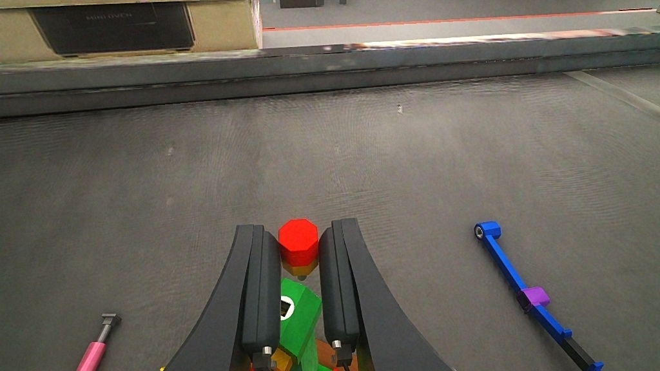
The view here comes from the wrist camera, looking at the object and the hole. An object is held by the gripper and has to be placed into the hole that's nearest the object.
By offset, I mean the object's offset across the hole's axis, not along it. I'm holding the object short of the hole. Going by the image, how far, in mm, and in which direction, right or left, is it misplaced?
12.6 mm, right

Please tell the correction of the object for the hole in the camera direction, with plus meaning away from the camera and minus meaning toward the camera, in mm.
-3.6 mm

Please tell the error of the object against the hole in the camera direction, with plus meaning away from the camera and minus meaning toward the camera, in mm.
+3.6 mm
